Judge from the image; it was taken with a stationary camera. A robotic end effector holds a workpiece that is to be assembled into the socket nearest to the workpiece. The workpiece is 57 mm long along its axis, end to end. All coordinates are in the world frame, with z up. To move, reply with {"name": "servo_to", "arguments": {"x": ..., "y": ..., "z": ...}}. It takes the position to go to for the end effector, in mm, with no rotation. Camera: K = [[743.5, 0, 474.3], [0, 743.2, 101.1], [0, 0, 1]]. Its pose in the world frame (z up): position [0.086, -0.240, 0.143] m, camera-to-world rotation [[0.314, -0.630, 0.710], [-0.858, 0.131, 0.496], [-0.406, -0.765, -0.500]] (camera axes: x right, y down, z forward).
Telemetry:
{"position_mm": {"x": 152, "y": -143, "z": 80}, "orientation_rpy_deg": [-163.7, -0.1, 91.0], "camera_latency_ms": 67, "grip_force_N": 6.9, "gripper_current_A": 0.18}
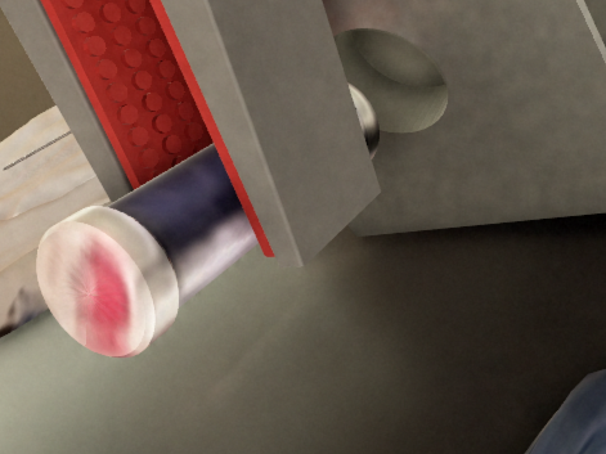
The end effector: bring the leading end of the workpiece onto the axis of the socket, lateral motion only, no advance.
{"name": "servo_to", "arguments": {"x": 152, "y": -156, "z": 85}}
